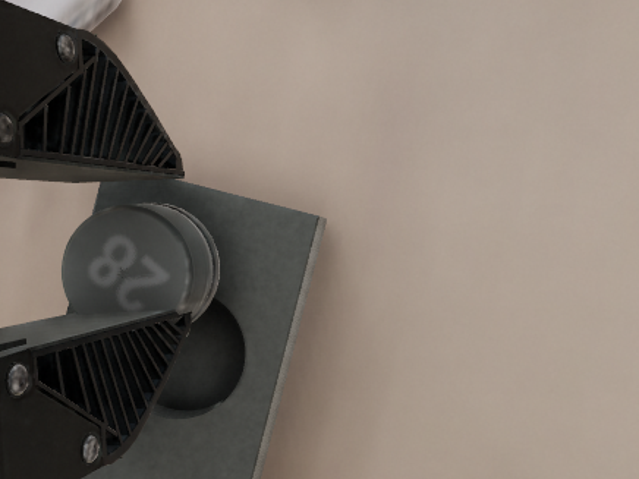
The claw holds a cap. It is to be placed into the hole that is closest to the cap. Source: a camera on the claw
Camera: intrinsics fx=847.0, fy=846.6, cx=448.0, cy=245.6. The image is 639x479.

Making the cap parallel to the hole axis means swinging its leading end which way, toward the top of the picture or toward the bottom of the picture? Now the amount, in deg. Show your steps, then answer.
Leading end at x=157, y=268
10 mm back along its center line: x=138, y=270
If it were straight, that would be at x=145, y=269
The difference has a component of 1.2 px toward the bottom of the picture
At about 4.46 px/mm, that's 1.2 / 4.46 = 0.3 mm
Its rear end leans asin(0.3 / 10) = 2° that way, so its leading end points toward the top of the picture
=> down, 2°
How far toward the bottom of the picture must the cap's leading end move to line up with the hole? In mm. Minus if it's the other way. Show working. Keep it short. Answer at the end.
Leading end at x=157, y=268, hole at x=178, y=353
Gap along the axis ≈ 8.5 mm
Pushed straight in, it lands at x=166, y=266
Its miss has a component of 86.7 px toward the top of the picture
Scale that way ≈ 4.06 px/mm
Offset = 86.7 / 4.06 = 21.4 mm
=> 21.4
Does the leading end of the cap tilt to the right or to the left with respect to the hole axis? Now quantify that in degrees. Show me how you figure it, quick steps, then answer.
Leading end at x=157, y=268
10 mm back along its center line: x=138, y=270
If it were straight, that would be at x=145, y=269
The difference has a component of 7.0 px to the left
At about 4.58 px/mm, that's 7.0 / 4.58 = 1.5 mm
Its rear end leans asin(1.5 / 10) = 9° that way, so its leading end points to the right
=> right, 9°
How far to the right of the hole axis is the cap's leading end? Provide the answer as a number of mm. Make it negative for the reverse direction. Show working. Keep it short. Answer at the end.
Leading end at x=157, y=268, hole at x=178, y=353
Gap along the axis ≈ 8.5 mm
Pushed straight in, it lands at x=166, y=266
Its miss has a component of 12.4 px to the left
Scale that way ≈ 4.16 px/mm
Offset = 12.4 / 4.16 = 3.0 mm
=> -3.0
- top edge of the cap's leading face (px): x=156, y=202
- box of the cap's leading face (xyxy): [94, 203, 220, 332]
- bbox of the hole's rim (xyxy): [111, 288, 245, 418]
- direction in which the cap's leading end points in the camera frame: [0.07, -0.03, 1.00]
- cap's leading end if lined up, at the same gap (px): x=170, y=358
